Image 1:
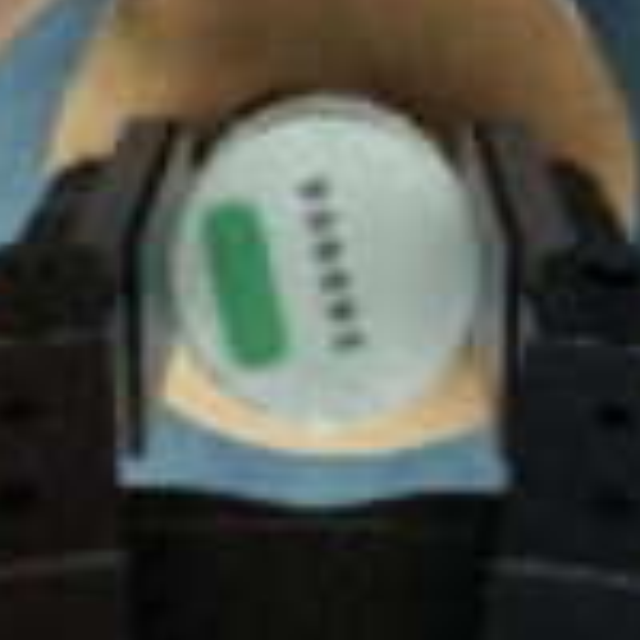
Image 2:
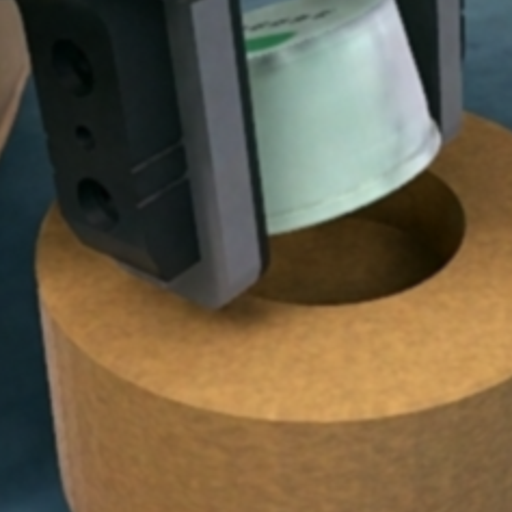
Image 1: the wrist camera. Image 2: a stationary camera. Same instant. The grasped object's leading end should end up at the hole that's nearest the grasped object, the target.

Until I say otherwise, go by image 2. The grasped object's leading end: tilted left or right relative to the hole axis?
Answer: Right
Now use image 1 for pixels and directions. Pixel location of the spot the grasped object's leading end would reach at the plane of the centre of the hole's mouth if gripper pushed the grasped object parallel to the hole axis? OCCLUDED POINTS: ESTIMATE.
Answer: (325, 207)
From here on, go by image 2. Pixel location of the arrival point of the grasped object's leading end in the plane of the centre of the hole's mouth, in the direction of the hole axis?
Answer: (313, 223)
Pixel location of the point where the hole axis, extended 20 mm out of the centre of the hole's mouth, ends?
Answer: (325, 80)
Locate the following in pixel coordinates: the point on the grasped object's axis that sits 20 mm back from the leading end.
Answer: (266, 29)
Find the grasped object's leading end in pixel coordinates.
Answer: (313, 177)
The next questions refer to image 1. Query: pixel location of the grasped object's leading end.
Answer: (325, 236)
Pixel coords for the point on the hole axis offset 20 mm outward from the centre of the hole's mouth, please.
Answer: (346, 300)
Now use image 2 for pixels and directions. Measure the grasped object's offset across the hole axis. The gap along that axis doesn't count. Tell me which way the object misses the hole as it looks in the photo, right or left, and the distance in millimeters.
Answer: Left, 1.6 millimeters
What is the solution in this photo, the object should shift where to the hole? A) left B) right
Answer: B
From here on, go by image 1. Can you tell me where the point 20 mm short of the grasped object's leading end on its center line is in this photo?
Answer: (322, 268)
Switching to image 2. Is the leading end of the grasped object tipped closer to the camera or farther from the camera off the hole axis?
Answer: Closer
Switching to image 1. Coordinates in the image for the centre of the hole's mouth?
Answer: (343, 209)
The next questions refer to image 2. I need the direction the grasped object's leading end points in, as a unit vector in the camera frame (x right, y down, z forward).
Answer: [0.27, 0.94, 0.22]
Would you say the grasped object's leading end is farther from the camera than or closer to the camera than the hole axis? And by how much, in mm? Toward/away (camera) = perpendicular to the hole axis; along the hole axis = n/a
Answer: Closer, 1.6 mm
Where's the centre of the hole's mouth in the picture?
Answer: (325, 216)
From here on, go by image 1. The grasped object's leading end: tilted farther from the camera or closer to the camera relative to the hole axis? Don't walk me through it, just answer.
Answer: Farther
